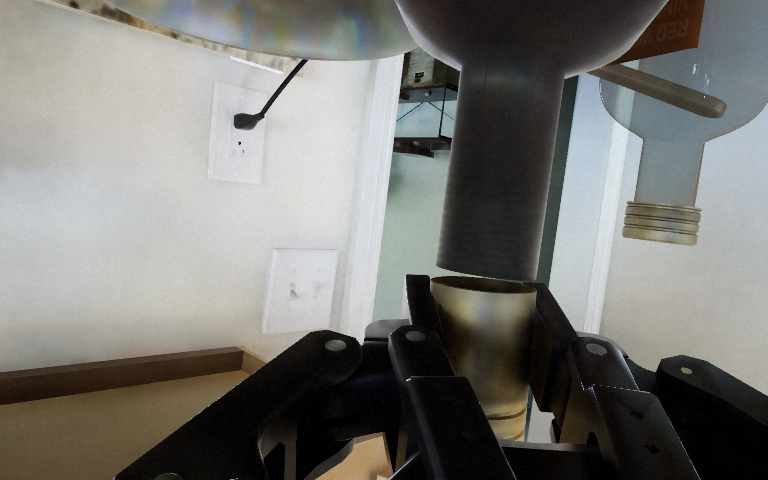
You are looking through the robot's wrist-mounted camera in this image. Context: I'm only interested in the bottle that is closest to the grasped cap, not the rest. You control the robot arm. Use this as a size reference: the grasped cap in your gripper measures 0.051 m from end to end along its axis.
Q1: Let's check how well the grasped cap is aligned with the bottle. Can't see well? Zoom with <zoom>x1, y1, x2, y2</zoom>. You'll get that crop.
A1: <zoom>360, 220, 560, 420</zoom>
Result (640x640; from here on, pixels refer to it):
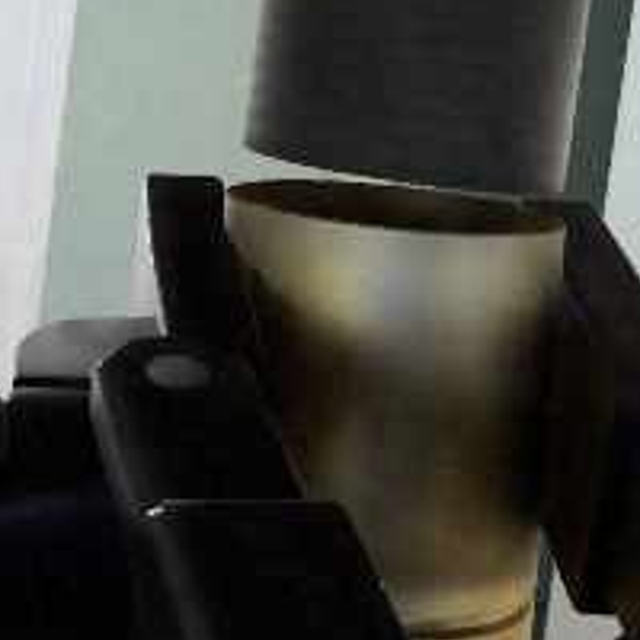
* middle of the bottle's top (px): x=400, y=165
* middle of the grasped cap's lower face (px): x=393, y=203
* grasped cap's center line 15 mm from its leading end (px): x=378, y=368
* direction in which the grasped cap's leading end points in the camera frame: [0.08, -0.99, -0.06]
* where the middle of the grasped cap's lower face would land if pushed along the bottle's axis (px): x=398, y=167
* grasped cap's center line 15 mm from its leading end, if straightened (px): x=371, y=367
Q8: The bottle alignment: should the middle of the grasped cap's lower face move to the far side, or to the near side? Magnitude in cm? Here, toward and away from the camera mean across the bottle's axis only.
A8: Hard to tell from this view: probably between 0.00 cm and 1.30 cm to the far side. A closer look or another angle would help.
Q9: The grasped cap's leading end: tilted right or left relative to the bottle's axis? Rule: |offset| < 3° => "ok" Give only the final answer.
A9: ok
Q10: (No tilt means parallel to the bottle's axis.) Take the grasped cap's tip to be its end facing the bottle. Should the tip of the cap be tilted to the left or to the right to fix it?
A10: The tip should be tilted to the right.
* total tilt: 2°
